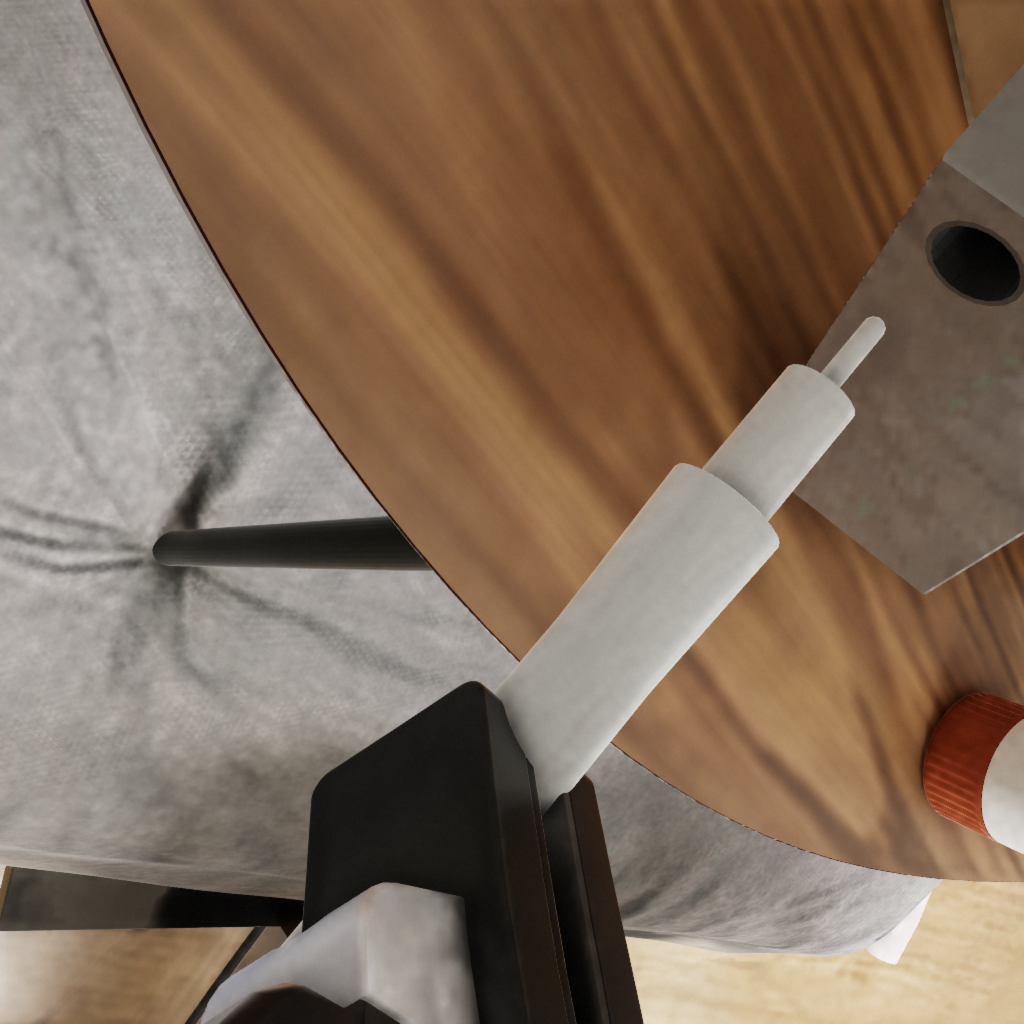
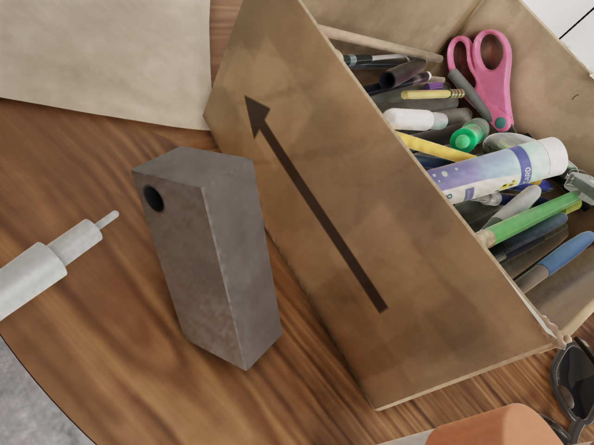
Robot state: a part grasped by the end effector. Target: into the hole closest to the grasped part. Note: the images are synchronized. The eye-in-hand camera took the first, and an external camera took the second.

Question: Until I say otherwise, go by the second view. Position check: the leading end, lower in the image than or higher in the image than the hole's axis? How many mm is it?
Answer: higher, 1.9 mm
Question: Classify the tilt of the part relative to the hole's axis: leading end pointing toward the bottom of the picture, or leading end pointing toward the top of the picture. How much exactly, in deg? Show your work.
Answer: Leading end at [118, 212]
30 mm back along its center line: [37, 268]
If it were straight, that would be at [31, 258]
The difference has a component of 12.5 px toward the bottom of the picture
At about 3.48 px/mm, that's 12.5 / 3.48 = 3.6 mm
Its tail end leans asin(3.6 / 30) = 7° that way, so its leading end points toward the top of the picture
So: up, 7 deg
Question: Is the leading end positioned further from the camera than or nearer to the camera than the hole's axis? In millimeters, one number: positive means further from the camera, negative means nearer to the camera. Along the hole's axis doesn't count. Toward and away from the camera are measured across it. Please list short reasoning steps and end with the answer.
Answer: The second view: leading end at [118, 212], hole at [153, 199]
The first view: leading end at [880, 319], hole at [974, 264]
Let g be the gap along the axis, d the offset away from the second view's camera, and s the offset downward in the second view
s ≈ -1.9 mm
In the second view it looks 12.2 mm out along the axis: 0.87 g + 0.49 d = 12.2
In the first view it looks -3.7 mm across the axis (right is positive): -0.89 d + 0.45 s = -3.7
Solving: g = 12.2 mm, d = 3.2 mm
So: 3.2
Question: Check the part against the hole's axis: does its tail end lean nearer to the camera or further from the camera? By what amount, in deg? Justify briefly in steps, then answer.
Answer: If it were straight, the part would be seen about 65° from end-on
It's seen about 68° from end-on
Its tail end leans 68 - 65 = 3° further from the camera, so its leading end points nearer to the camera
So: further, 3 deg
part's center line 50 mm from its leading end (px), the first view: [565, 699]
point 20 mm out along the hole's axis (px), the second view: [104, 225]
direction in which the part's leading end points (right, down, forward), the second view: [0.55, -0.57, 0.60]
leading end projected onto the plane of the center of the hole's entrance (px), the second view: [147, 196]
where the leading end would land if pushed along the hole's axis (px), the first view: [946, 242]
